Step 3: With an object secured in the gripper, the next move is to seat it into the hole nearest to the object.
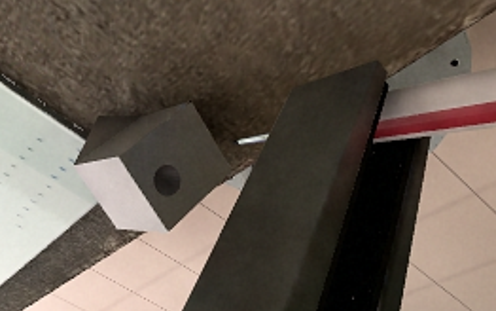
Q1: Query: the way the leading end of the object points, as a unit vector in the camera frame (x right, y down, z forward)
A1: [-0.59, 0.10, 0.80]
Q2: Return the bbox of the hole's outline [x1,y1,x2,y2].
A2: [153, 164, 180, 196]
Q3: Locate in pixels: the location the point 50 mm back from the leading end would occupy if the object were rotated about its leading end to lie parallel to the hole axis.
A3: (378, 117)
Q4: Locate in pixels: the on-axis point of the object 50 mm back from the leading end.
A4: (379, 117)
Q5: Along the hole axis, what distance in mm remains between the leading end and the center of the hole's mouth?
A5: 49.2 mm
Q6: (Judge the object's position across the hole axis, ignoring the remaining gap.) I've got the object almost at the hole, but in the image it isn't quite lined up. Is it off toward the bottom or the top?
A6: top
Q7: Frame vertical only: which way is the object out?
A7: Toward the top
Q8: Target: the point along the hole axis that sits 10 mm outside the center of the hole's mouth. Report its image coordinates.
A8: (181, 179)
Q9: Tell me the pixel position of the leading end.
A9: (233, 143)
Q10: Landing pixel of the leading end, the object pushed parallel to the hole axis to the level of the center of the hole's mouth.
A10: (153, 157)
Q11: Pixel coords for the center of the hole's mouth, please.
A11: (167, 180)
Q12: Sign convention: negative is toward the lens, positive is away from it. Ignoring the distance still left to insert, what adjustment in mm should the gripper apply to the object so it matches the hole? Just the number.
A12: 5.1
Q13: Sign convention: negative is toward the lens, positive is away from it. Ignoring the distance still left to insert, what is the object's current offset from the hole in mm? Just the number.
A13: -5.1
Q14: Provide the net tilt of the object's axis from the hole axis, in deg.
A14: 0°
